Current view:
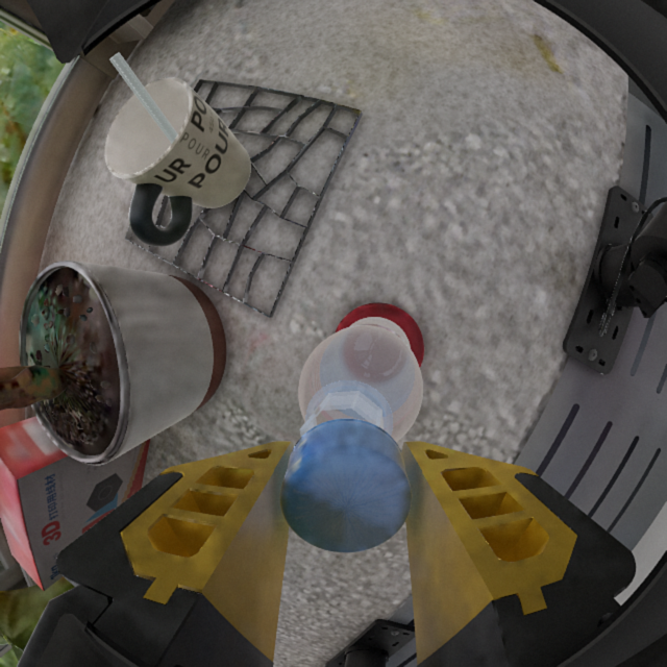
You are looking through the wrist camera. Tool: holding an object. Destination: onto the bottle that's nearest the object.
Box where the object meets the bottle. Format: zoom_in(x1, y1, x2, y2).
zoom_in(250, 380, 420, 550)
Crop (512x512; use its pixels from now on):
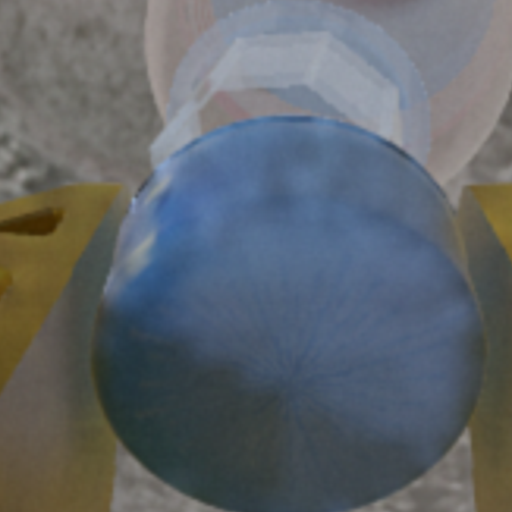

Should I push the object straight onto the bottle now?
Not yet. Tilt the object's tail end 7° to the left and 3° away from the viewer, pivoting on its leading end. Move the object 4.1 mm to the left and 2.5 mm toward the viewer. Then slide it straight on.
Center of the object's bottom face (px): x=290, y=271
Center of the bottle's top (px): x=273, y=190
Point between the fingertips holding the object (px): x=290, y=225
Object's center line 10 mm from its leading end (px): x=289, y=325
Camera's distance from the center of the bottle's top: 10.3 cm
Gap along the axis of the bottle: 10.4 mm
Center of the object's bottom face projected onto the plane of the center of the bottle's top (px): x=304, y=224
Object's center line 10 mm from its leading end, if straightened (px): x=273, y=325
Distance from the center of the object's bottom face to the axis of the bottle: 4.9 mm
